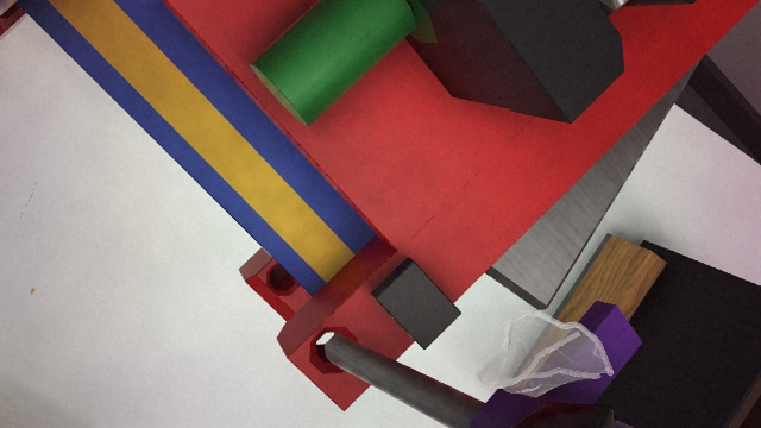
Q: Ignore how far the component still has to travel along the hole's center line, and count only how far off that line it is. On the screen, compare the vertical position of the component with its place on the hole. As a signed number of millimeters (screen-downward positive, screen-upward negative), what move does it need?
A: +2.1 mm
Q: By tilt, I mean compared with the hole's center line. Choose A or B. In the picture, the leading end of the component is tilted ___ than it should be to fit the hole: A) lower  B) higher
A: A
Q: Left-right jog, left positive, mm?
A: -1.6 mm
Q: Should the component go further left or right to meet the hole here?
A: right
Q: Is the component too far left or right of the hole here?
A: left
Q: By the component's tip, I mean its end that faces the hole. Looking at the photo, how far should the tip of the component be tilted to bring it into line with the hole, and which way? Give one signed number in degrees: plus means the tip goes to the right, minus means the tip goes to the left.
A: 10°
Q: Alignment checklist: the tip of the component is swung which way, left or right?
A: left
